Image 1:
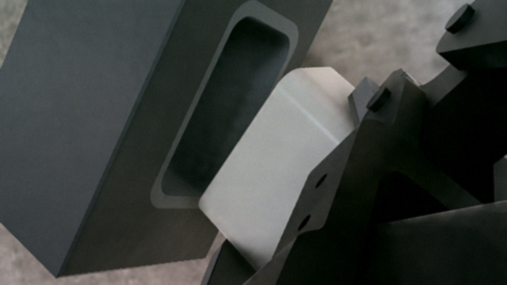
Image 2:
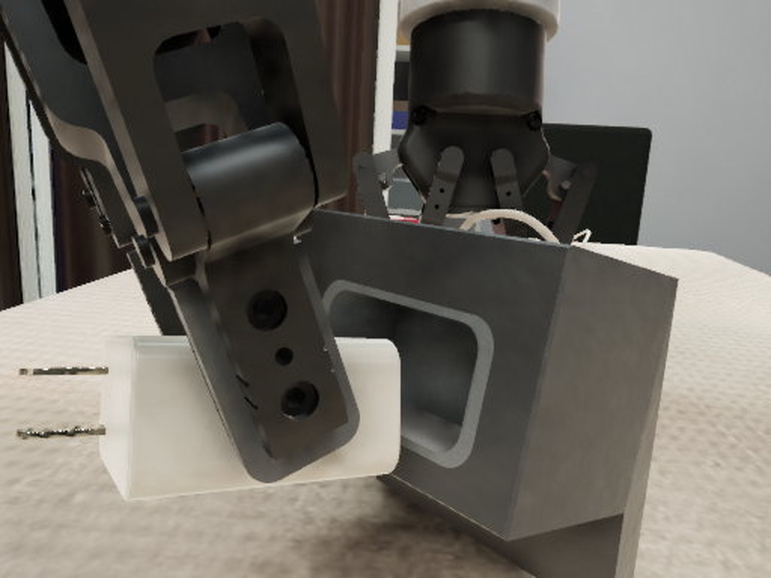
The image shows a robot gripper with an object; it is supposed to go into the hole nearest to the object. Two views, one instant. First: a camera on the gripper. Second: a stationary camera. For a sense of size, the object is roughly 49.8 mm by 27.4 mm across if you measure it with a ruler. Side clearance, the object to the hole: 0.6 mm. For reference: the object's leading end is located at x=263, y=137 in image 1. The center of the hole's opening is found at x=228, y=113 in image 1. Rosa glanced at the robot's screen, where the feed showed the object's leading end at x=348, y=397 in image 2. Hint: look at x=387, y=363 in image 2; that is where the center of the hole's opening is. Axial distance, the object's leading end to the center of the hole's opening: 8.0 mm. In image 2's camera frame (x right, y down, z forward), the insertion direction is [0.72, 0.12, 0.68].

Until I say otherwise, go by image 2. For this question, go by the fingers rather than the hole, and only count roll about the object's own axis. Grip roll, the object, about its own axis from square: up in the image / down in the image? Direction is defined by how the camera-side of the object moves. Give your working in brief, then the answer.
Across its leading end, its midline runs from x=347, y=457 to x=349, y=337
Square in the fingers, that would run from x=342, y=454 to x=354, y=339
So it's rolled about 11° up in the image
Answer: up
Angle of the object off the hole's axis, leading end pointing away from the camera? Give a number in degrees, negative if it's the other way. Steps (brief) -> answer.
If it were straight, the object would be seen about 49° from end-on
It's seen about 65° from end-on
Its back end leans 65 - 49 = 16° farther from the camera, so its leading end points closer to the camera
Answer: -16
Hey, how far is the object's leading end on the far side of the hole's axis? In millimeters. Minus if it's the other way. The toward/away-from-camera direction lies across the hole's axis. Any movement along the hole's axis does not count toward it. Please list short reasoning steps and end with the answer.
Image 2: leading end at x=348, y=397, hole at x=387, y=363
Image 1: leading end at x=263, y=137, hole at x=228, y=113
Let g be the gap along the axis, d the offset away from image 2's camera, and s the offset downward in image 2
s ≈ 8.1 mm
In image 2 it looks 8.6 mm out along the axis: 0.72 g + 0.69 d - 0.03 s = 8.6
In image 1 it looks 0.8 mm across the axis (down is positive): 0.91 d - 0.41 s = 0.8
Solving: g = 7.9 mm, d = 4.5 mm
Answer: 4.5
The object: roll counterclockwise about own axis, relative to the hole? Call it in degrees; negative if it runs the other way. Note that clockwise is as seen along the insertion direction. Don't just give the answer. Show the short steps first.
Across its leading end, its midline runs from x=347, y=457 to x=349, y=337
Matched to the hole, that would run from x=342, y=453 to x=354, y=339
So it's rolled about 12° counterclockwise
Answer: 12
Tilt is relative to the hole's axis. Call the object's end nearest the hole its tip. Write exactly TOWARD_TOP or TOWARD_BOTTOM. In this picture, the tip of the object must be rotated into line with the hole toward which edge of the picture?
TOWARD_BOTTOM
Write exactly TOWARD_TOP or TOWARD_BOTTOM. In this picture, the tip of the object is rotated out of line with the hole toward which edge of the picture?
TOWARD_TOP
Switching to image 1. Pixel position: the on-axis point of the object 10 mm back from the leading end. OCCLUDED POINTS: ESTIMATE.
x=288, y=162
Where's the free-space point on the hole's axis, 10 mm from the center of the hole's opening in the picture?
x=256, y=130
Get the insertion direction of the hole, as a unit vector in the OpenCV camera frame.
[-0.74, -0.46, 0.50]
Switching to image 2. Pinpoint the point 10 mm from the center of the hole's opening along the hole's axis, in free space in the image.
x=355, y=361
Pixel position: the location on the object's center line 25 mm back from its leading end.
x=242, y=401
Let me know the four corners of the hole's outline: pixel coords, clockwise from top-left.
x=334, y=286, x=483, y=328, x=454, y=461, x=312, y=391
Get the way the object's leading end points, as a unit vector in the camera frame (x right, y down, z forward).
[0.88, 0.04, 0.48]
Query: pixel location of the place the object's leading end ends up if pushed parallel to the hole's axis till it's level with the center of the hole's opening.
x=373, y=397
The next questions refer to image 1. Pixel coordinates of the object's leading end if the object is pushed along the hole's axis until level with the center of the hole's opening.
x=242, y=125
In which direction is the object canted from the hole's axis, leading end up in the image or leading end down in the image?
up
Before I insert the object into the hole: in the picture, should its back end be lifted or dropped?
Lifted
